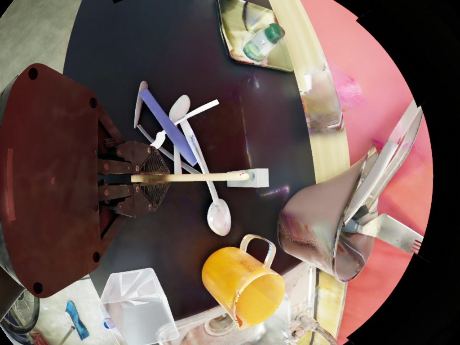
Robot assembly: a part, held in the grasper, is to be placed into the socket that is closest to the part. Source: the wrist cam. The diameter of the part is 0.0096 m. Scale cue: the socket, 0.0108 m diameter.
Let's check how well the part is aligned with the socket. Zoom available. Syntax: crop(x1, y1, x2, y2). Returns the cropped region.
crop(190, 130, 290, 230)
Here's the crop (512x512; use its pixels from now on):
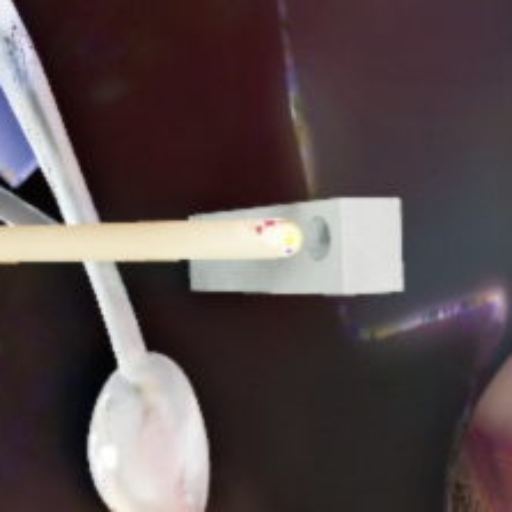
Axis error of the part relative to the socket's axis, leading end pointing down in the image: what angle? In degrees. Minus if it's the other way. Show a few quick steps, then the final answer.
Leading end at (299, 237)
50 mm back along its center line: (103, 242)
If it were straight, that would be at (107, 241)
The difference has a component of 0.5 px down in the image
At about 4.54 px/mm, that's 0.5 / 4.54 = 0.1 mm
Its rear end leans asin(0.1 / 50) = 0° that way
Answer: 0
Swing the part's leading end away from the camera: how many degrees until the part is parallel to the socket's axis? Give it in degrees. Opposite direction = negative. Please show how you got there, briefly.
If it were straight, the part would be seen about 57° from end-on
It's seen about 60° from end-on
Its rear end leans 60 - 57 = 3° farther from the camera, so its leading end points closer to the camera
Answer: 3
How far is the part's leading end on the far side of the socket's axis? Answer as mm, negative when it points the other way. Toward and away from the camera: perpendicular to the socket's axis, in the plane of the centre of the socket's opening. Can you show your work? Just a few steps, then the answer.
Leading end at (299, 237), socket at (317, 238)
Gap along the axis ≈ 0.2 mm
Pushed straight in, it lands at (300, 237)
Its miss has a component of 17.4 px farther from the camera
Scale that way ≈ 2.31 px/mm
Offset = 17.4 / 2.31 = 7.5 mm
Answer: 7.5
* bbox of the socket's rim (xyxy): [305, 216, 330, 260]
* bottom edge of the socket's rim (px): (318, 261)
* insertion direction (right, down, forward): [0.89, -0.01, 0.46]
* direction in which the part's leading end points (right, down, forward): [0.91, -0.01, 0.41]
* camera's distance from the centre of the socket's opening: 23.1 cm
